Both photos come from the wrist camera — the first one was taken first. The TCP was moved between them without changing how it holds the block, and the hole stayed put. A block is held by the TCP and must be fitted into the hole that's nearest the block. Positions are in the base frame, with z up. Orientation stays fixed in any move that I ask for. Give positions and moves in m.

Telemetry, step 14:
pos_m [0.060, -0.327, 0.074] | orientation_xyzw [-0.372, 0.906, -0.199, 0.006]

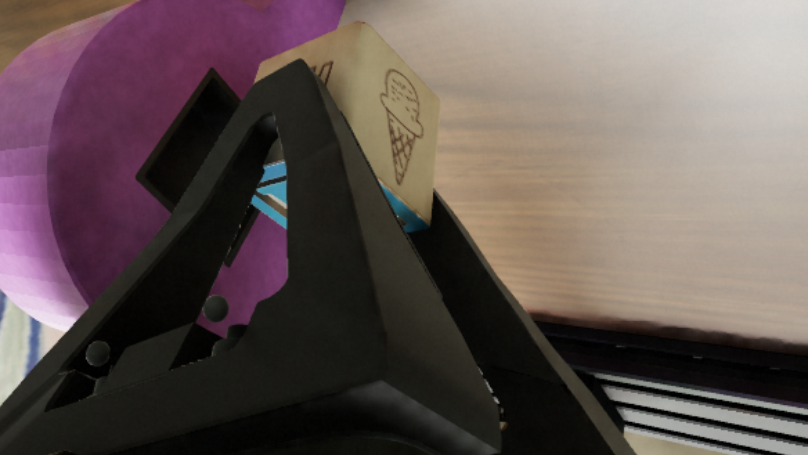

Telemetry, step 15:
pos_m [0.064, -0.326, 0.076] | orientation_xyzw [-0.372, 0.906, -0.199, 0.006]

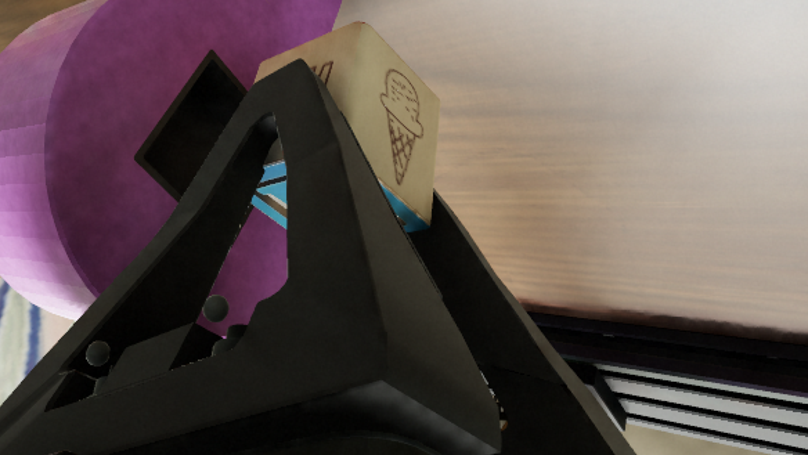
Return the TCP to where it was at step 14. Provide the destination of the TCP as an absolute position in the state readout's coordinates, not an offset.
[0.060, -0.327, 0.074]
